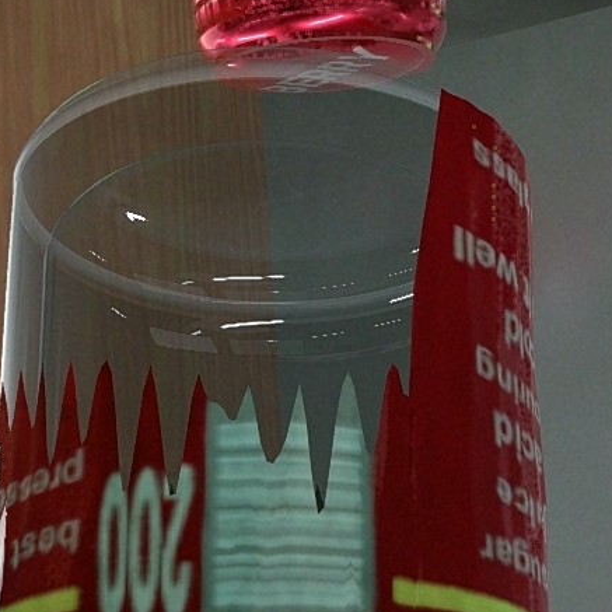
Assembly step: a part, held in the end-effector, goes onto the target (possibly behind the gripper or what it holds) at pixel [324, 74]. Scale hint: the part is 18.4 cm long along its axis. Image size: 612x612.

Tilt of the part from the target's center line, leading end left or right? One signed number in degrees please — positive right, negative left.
4
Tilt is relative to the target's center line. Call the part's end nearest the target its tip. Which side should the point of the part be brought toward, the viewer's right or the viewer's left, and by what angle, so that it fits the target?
The viewer's left, 4°
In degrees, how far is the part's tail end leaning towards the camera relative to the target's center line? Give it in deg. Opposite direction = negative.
20
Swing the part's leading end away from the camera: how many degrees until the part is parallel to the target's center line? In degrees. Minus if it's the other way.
-20
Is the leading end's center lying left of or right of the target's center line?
left
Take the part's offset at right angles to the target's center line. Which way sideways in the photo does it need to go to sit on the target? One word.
right
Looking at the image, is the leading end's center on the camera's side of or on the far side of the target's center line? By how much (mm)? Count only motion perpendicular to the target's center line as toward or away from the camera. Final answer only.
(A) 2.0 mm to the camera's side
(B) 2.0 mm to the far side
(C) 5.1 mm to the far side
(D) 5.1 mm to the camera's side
D
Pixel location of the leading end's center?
(272, 169)
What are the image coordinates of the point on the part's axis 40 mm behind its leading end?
(265, 532)
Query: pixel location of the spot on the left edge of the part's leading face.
(38, 171)
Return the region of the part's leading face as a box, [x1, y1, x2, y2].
[34, 34, 506, 272]
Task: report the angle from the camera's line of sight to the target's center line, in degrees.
76°
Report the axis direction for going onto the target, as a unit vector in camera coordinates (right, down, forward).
[-0.07, -0.99, 0.11]
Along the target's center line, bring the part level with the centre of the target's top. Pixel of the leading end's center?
(265, 66)
